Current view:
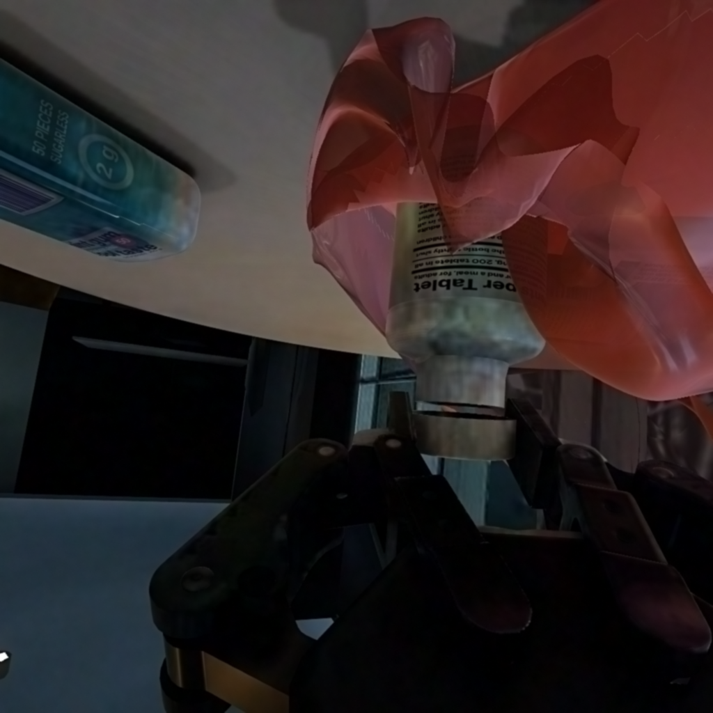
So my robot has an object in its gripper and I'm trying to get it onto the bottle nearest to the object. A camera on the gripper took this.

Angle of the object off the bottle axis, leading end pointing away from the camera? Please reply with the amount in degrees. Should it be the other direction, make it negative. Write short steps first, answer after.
If it were straight, the object would be seen about 88° from end-on
It's seen about 93° from end-on
Its tail end leans 93 - 88 = 5° away from the camera, so its leading end points towards the camera
Answer: -5
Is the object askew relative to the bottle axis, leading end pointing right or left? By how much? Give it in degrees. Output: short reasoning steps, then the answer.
Leading end at [458, 414]
10 mm back along its center line: [457, 442]
If it were straight, that would be at [456, 443]
The difference has a component of 0.3 px right
At about 2.89 px/mm, that's 0.3 / 2.89 = 0.1 mm
Its tail end leans asin(0.1 / 10) = 1° that way, so its leading end points left
Answer: Left, 1°
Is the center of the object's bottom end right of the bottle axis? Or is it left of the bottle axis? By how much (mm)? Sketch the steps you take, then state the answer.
Leading end at [458, 414], bottle at [458, 405]
Gap along the axis ≈ 3.4 mm
Pushed straight on, it lands at [459, 405]
Its miss has a component of 0.3 px right
Scale that way ≈ 2.88 px/mm
Offset = 0.3 / 2.88 = 0.1 mm
Answer: Right, 0.1 mm
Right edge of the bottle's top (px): [504, 408]
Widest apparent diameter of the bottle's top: 89 px
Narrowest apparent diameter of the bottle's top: 4 px
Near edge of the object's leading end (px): [458, 418]
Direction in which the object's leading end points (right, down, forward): [0.06, -1.00, 0.06]
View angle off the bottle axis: 87°
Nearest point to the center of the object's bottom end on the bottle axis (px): [458, 414]
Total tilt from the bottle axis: 5°
